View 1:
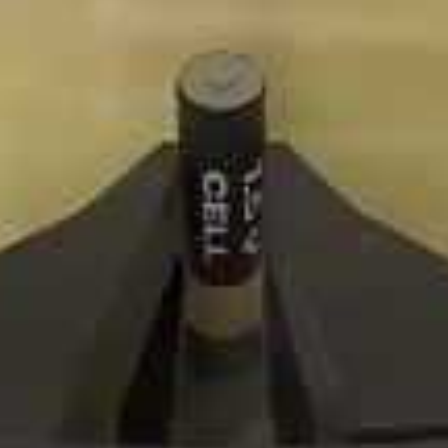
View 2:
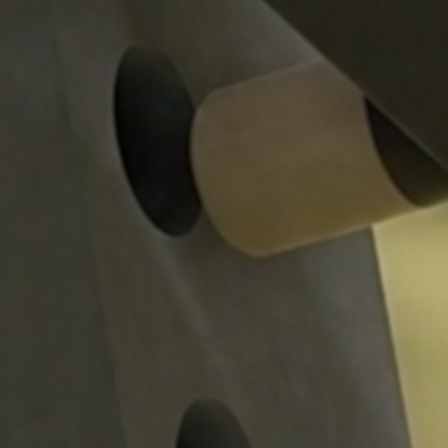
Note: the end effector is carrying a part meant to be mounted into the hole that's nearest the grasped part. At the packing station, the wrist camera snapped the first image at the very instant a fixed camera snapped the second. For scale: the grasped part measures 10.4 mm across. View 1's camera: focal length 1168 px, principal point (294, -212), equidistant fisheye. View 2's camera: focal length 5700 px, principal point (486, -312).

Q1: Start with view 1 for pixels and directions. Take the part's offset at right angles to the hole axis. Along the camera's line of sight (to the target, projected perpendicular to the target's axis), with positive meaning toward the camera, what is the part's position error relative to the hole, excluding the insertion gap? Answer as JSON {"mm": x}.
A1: {"mm": -3.6}

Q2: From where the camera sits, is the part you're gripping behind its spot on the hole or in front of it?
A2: Behind

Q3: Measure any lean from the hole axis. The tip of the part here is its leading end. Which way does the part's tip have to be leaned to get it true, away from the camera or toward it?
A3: Toward
